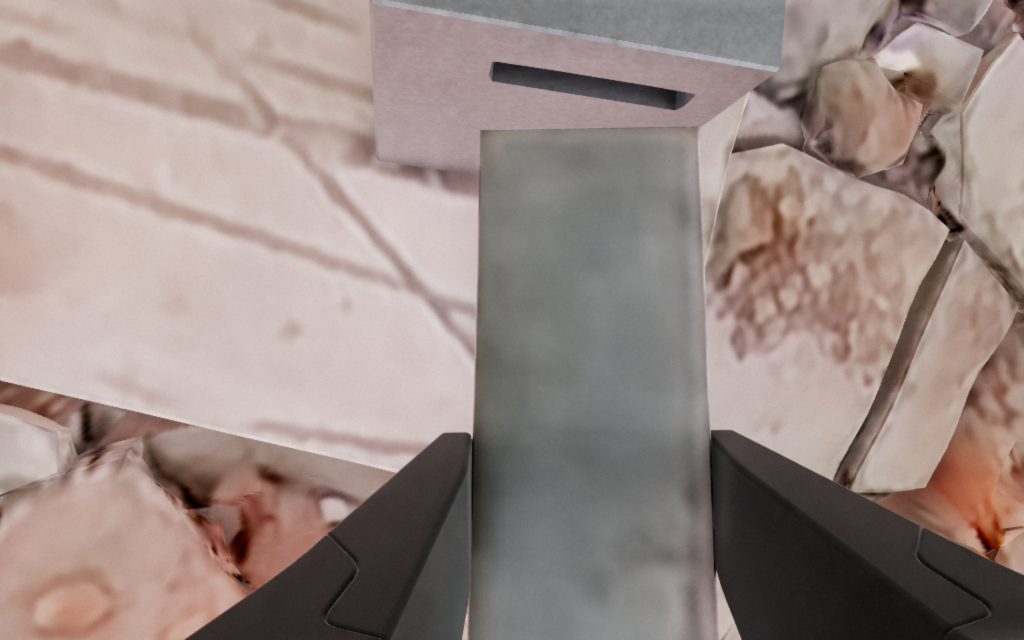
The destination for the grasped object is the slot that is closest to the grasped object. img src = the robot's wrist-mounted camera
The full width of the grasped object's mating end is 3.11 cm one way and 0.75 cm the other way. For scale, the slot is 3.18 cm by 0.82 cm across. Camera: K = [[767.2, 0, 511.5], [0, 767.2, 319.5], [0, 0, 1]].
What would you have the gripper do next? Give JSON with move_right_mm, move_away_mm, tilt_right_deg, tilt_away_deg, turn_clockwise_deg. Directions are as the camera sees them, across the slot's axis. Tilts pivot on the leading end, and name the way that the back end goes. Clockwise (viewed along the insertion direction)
{"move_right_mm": -0.3, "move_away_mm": 6.9, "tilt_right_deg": -6, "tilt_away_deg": 1, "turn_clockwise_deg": 13}

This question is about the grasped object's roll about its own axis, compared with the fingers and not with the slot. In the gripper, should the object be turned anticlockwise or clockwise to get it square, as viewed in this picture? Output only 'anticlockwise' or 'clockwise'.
clockwise

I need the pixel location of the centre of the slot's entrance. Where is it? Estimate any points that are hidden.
(590, 87)

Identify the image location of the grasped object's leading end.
(588, 132)

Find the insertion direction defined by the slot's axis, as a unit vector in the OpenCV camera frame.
[0.10, -0.99, 0.07]

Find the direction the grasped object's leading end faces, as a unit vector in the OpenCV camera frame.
[0.00, -1.00, 0.08]

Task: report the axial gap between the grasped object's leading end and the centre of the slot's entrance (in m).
0.0093

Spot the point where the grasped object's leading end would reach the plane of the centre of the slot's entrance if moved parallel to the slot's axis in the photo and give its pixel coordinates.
(594, 69)

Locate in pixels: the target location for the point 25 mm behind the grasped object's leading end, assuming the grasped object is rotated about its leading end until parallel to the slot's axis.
(572, 303)

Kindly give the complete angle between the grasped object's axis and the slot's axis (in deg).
6
